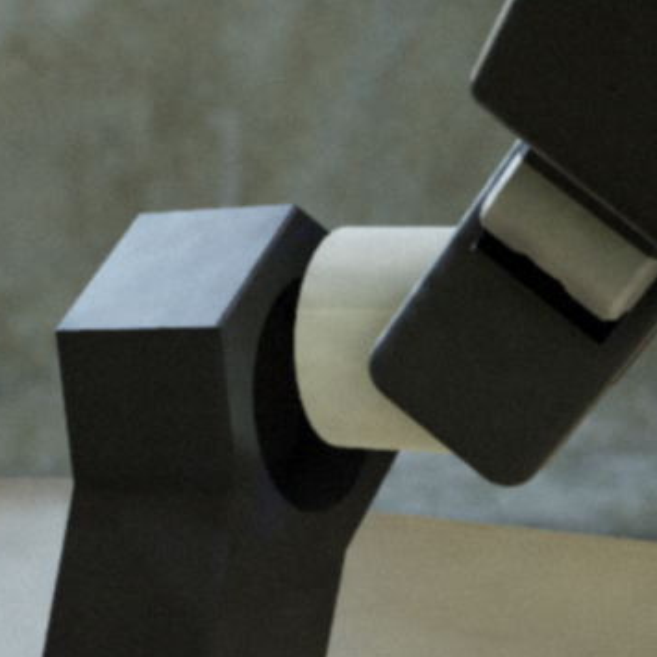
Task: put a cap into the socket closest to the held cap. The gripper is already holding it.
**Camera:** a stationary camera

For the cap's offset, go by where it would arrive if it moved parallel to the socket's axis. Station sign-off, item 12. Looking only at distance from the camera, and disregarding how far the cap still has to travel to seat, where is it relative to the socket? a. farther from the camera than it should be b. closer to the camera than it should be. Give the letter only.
b
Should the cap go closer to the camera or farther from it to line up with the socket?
Farther
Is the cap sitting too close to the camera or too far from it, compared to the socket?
Too close
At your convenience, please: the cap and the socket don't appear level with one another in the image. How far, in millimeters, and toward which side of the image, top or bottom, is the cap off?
Toward the top, 6.7 mm
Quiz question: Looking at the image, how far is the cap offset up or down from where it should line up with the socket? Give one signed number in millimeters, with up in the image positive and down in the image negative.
+6.7 mm
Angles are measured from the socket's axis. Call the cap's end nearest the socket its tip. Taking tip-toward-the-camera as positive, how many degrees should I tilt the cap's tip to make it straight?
-4 degrees
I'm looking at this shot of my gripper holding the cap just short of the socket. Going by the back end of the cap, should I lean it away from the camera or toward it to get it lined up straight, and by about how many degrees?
Toward the camera, 4°
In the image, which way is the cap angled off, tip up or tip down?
Tip up
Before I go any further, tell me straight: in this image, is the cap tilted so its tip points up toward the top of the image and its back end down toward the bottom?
Yes
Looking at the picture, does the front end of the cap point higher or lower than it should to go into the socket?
higher
